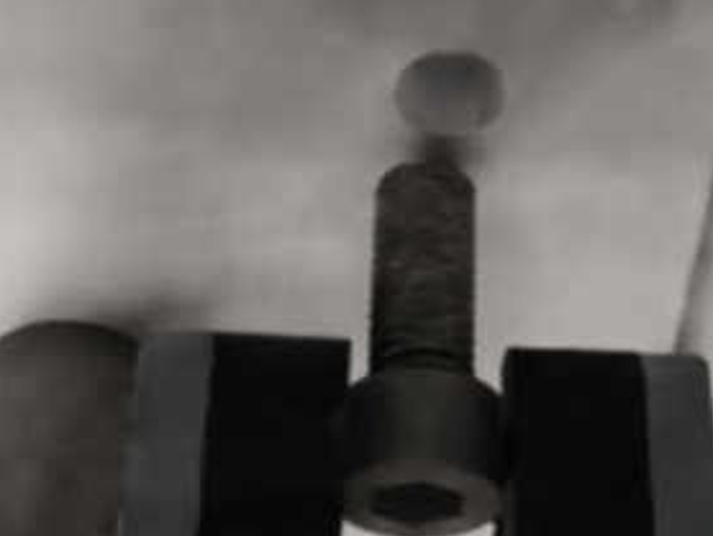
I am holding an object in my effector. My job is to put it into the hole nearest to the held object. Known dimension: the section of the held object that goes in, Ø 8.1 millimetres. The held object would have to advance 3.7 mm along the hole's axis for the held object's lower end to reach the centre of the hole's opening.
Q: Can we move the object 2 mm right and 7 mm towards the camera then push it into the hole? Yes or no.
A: No. Tilt the object's rear end 10° towards the camera, pivoting on its leading end. Then make that move, and push it straight in.
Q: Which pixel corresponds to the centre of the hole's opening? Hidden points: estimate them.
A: [451, 94]
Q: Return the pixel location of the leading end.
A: [425, 187]
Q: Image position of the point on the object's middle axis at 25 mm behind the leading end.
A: [419, 463]
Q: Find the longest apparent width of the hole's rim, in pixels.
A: 110 px
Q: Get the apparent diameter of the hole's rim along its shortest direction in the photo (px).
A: 83 px
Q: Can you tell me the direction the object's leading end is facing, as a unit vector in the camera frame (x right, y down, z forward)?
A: [-0.03, -0.81, 0.58]
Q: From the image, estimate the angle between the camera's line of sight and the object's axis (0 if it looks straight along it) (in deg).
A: 54°
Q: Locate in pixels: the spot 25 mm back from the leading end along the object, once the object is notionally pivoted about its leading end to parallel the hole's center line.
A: [423, 430]
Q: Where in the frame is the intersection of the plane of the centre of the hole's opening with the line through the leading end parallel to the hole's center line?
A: [425, 157]
